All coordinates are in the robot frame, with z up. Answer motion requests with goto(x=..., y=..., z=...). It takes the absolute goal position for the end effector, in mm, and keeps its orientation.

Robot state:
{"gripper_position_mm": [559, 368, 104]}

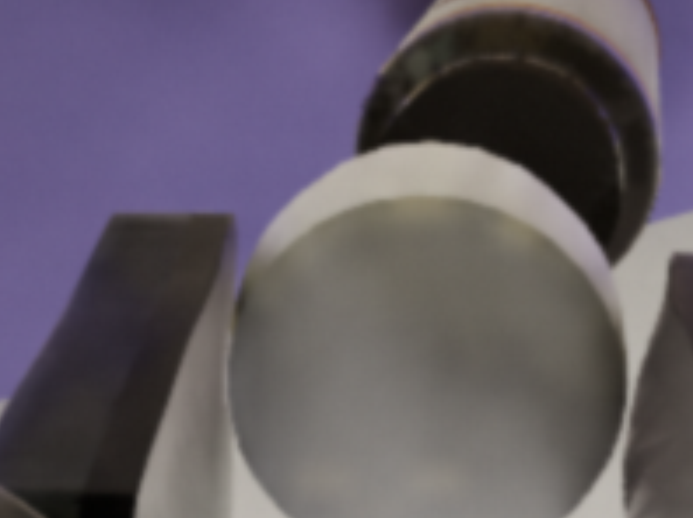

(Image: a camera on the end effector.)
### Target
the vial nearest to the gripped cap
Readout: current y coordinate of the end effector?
368 mm
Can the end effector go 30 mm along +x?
goto(x=589, y=368, z=104)
